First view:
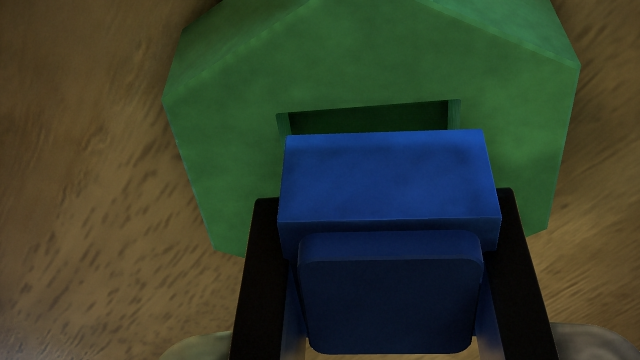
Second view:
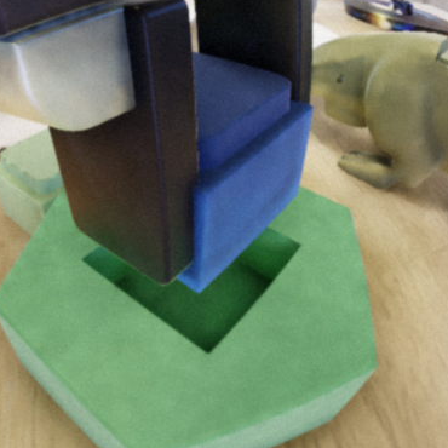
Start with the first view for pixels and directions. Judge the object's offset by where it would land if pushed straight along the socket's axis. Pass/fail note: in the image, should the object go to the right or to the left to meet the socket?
To the left
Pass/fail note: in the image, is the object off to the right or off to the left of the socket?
Off to the right
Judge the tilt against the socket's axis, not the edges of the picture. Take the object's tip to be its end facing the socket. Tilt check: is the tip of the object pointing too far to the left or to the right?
right
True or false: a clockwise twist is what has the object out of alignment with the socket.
True
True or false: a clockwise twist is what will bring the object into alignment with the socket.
False
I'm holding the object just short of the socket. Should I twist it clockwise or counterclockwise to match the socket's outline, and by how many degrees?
Counterclockwise, 2 degrees.
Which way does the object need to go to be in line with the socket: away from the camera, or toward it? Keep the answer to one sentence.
It needs to go away from the camera.
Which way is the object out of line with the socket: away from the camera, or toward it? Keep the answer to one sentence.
It is out of line toward the camera.
